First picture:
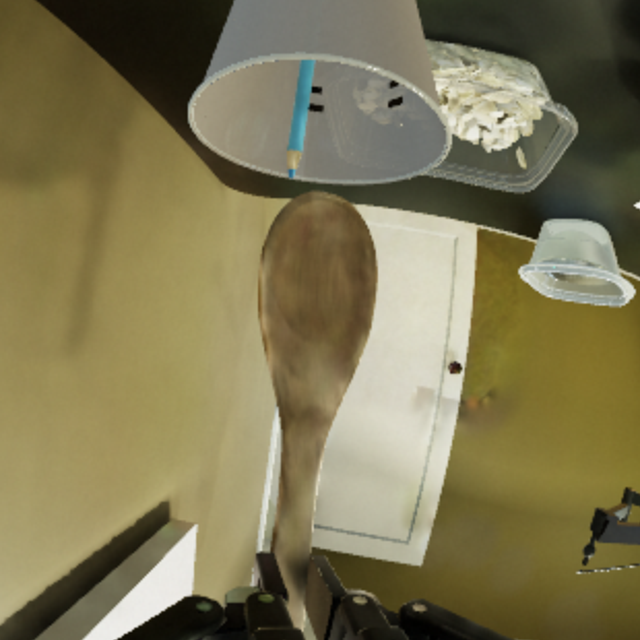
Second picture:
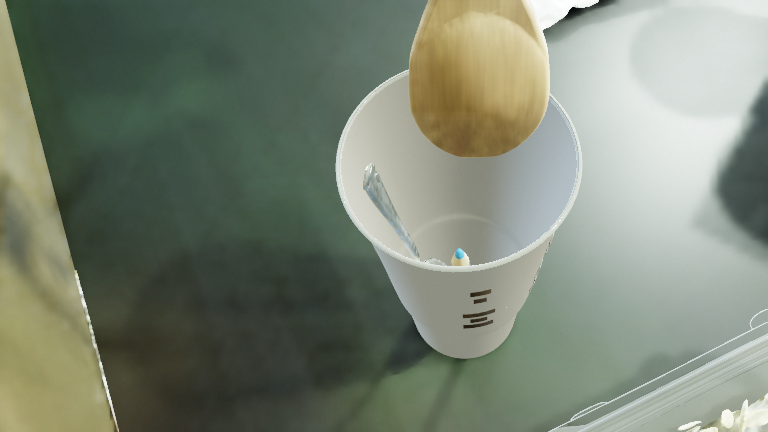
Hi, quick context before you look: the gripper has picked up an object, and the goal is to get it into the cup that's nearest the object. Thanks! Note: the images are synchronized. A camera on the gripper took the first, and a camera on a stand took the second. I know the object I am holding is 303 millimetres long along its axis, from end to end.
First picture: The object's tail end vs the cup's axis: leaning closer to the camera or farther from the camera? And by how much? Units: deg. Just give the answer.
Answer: Closer, 7 degrees

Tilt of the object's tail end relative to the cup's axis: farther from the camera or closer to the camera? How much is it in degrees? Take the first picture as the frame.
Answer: Closer, 7 degrees

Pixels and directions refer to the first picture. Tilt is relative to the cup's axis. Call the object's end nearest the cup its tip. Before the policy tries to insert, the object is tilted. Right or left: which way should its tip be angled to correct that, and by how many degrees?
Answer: Right, 2 degrees

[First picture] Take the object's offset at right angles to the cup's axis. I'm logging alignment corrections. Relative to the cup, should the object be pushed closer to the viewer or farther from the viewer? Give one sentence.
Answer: It should be pushed closer to the viewer.

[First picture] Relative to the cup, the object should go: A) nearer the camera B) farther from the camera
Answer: A

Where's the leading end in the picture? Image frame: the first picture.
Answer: (326, 195)

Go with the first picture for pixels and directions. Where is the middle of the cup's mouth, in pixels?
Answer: (319, 134)

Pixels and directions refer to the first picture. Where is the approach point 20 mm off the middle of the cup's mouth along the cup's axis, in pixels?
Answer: (315, 178)

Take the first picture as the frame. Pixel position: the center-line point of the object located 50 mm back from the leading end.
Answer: (319, 312)

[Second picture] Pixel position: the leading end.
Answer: (478, 153)

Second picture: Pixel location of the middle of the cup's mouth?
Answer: (456, 157)

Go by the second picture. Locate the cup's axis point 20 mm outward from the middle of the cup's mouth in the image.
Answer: (455, 130)

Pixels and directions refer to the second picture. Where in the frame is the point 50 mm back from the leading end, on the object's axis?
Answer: (477, 55)

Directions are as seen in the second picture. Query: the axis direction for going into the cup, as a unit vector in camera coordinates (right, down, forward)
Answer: [0.10, 0.46, 0.88]

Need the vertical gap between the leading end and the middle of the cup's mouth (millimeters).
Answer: 21.0 mm

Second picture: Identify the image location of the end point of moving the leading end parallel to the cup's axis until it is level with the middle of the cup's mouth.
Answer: (478, 181)

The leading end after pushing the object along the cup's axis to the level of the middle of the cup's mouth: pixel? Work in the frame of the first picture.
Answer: (330, 150)
